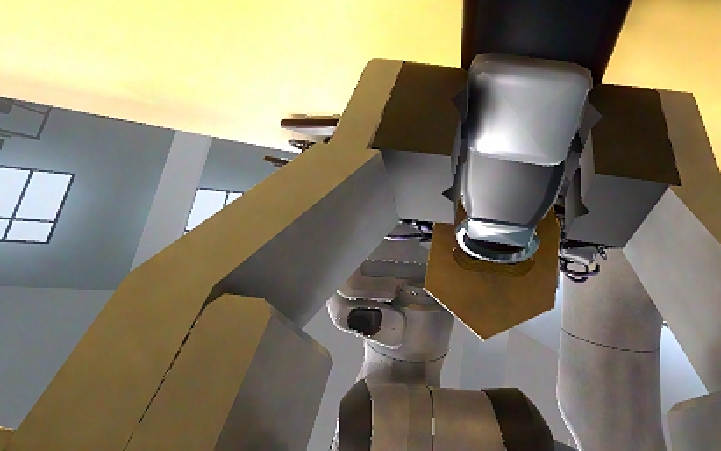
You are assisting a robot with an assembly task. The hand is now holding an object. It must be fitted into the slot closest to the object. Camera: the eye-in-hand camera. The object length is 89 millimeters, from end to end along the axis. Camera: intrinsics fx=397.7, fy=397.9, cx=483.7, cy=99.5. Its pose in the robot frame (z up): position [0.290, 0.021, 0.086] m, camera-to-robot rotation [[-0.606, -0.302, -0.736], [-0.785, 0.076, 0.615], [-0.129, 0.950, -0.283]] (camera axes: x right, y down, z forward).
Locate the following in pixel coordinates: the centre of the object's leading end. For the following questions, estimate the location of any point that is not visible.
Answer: x=493, y=258
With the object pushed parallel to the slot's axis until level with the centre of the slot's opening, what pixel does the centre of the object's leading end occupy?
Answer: x=493, y=257
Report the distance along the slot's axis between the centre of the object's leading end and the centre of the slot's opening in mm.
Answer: Can't tell exactly from nearly end-on: probably 0 to 5 mm. A side view would settle it.
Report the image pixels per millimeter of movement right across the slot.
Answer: 3.6
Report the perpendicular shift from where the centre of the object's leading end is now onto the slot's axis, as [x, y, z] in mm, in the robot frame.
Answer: [0.0, 0.1, 0.1]
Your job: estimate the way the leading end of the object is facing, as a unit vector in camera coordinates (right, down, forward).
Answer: [-0.06, 0.68, 0.73]
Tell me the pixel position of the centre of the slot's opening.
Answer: x=493, y=257
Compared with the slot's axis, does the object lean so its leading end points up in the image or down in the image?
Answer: down
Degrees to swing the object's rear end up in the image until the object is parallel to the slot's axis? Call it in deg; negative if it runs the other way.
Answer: -26
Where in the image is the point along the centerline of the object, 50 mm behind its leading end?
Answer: x=514, y=148
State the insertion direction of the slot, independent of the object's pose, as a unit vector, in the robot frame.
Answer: [-0.81, 0.59, 0.00]
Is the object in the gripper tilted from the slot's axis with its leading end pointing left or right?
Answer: left
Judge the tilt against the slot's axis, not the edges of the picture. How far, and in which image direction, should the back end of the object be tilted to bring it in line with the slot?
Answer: 5° to the left
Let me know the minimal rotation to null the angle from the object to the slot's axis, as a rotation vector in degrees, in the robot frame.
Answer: [-16, -22, 2]
